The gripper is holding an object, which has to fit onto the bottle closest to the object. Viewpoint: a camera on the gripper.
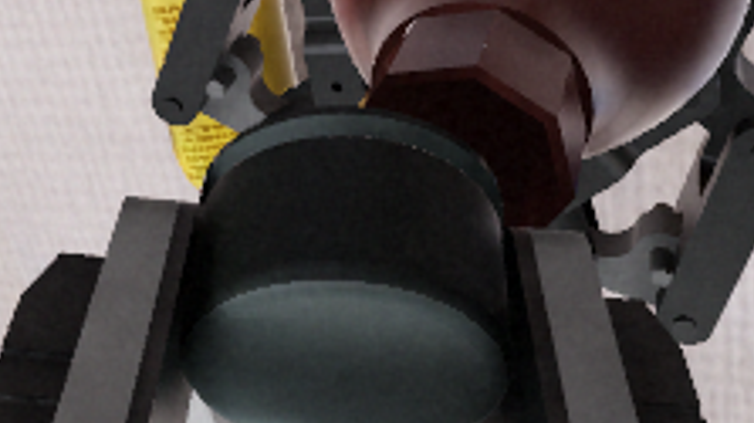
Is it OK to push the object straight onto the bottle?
No. Swing the object's back end 16.3° to the left and 8.6° nearer to the camera, pivoting on its leading end. Move the object 8 mm to the right and 4 mm nearer to the camera. Then guide it straight on.
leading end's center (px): (350, 211)
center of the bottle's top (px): (456, 164)
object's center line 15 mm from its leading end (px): (344, 350)
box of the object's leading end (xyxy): [201, 105, 503, 299]
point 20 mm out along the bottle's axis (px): (412, 301)
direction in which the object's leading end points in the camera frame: [0.08, -0.63, 0.77]
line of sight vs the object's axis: 51.6°
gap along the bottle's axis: 8 mm
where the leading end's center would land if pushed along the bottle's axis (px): (371, 164)
